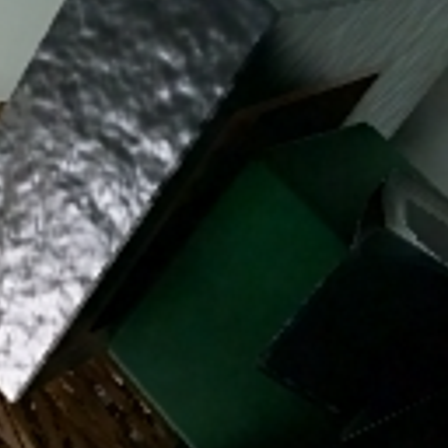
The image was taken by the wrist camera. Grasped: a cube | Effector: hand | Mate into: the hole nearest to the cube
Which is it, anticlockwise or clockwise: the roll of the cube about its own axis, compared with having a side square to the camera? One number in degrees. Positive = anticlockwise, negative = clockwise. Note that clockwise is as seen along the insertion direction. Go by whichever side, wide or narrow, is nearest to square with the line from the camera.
28
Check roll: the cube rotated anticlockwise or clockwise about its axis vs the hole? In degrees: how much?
Clockwise, 7°
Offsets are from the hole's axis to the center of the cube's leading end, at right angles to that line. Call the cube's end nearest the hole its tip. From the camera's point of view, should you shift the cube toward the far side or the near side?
The near side
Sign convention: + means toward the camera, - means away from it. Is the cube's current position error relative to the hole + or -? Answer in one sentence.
The error is -.
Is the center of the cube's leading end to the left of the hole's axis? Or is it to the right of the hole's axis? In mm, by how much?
Left, 3.8 mm
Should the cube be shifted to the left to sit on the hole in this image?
No
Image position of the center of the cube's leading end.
(242, 223)
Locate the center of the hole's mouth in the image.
(243, 195)
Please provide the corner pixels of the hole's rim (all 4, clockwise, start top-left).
(235, 121), (383, 70), (248, 246), (85, 336)
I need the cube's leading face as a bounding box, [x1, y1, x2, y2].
[97, 117, 366, 346]
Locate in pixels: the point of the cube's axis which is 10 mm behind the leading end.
(277, 260)
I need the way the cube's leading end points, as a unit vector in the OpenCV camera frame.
[-0.69, -0.67, 0.26]
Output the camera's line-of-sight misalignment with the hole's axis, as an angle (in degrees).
76°
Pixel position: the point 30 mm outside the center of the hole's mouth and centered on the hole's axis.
(358, 314)
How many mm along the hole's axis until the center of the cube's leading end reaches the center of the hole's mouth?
1.2 mm
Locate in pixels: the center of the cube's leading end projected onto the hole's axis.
(247, 200)
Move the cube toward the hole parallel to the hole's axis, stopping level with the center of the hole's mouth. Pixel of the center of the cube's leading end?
(237, 219)
